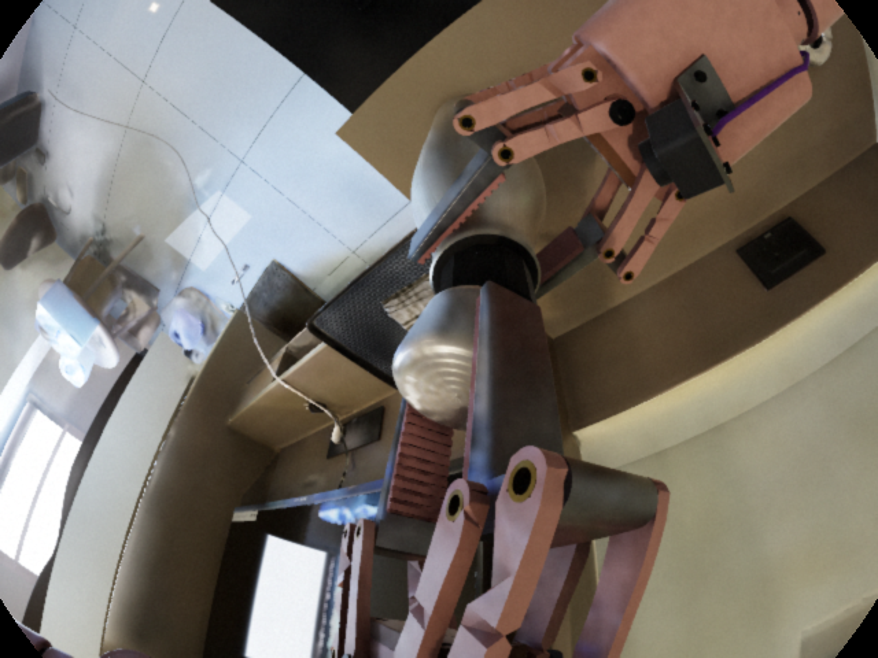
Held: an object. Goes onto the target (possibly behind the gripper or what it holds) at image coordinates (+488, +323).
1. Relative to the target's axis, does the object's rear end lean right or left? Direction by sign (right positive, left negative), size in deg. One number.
-14

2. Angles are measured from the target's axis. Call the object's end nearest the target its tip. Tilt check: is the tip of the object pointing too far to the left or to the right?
right
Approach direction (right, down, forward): [0.06, -0.71, 0.70]
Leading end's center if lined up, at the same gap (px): [488, 334]
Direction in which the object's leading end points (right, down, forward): [0.31, -0.64, 0.70]
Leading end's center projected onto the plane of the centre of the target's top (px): [478, 323]
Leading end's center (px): [479, 334]
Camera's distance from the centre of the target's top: 13.8 cm
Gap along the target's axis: 6.0 mm
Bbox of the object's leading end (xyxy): [422, 284, 538, 375]

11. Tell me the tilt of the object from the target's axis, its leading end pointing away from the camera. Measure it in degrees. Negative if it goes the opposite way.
+5

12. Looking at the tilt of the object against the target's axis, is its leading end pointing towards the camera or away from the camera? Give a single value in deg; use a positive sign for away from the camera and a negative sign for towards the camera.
+5
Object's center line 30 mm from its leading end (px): [456, 396]
